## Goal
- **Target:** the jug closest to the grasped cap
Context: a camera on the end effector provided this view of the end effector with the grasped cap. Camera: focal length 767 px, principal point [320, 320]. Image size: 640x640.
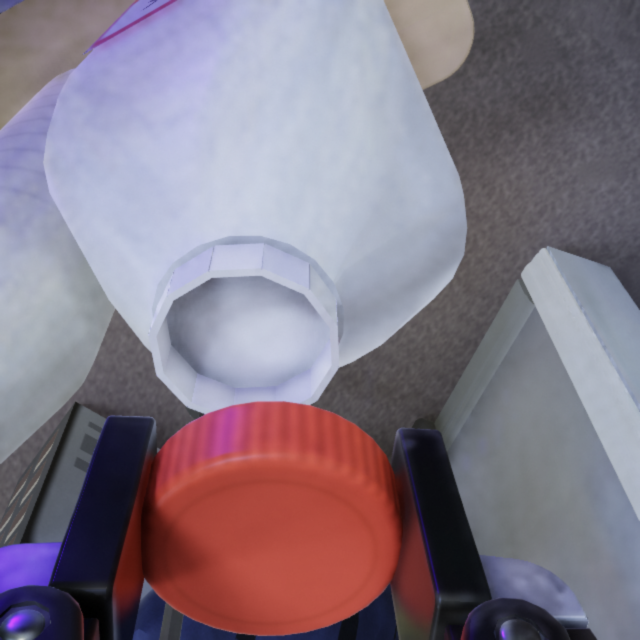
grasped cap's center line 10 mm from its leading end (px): [270, 541]
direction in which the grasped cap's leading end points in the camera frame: [-0.03, -0.55, 0.84]
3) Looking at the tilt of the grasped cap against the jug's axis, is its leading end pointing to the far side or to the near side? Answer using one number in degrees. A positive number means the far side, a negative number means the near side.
0
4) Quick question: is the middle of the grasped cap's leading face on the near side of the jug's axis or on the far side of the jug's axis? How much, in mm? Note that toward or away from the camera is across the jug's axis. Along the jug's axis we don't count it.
10.6 mm to the far side
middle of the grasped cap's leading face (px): [271, 492]
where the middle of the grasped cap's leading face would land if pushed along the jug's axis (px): [276, 399]
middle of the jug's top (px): [244, 350]
